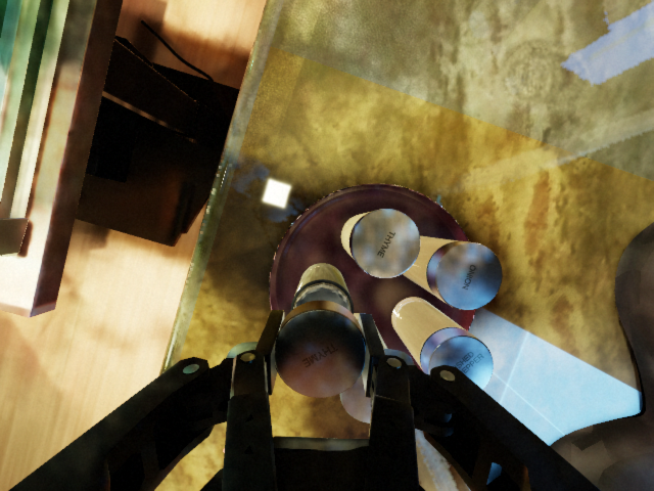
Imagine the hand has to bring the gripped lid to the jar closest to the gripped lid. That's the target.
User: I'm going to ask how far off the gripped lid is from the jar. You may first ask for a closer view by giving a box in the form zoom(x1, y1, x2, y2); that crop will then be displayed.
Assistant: zoom(250, 220, 420, 390)
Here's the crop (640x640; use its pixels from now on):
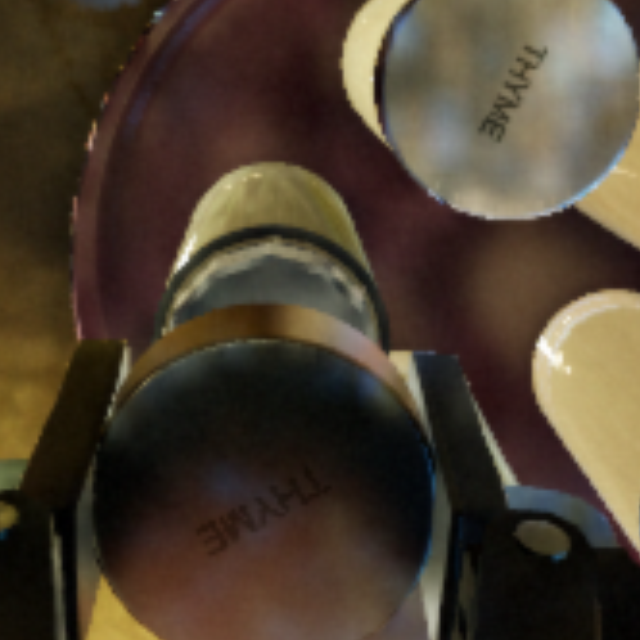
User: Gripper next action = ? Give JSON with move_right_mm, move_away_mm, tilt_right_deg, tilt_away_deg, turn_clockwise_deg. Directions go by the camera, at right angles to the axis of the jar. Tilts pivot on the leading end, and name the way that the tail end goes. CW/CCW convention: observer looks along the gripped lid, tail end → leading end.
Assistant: {"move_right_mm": 1.0, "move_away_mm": 0.1, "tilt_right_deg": 1, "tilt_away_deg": -1, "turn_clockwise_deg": 0}
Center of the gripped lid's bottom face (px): (264, 458)
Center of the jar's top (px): (271, 364)
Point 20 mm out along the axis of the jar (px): (271, 411)
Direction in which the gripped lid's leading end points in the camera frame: [0.00, -0.10, 0.99]
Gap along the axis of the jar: 36 mm
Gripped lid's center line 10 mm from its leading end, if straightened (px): (264, 494)
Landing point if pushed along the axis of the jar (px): (266, 364)
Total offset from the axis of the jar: 1 mm
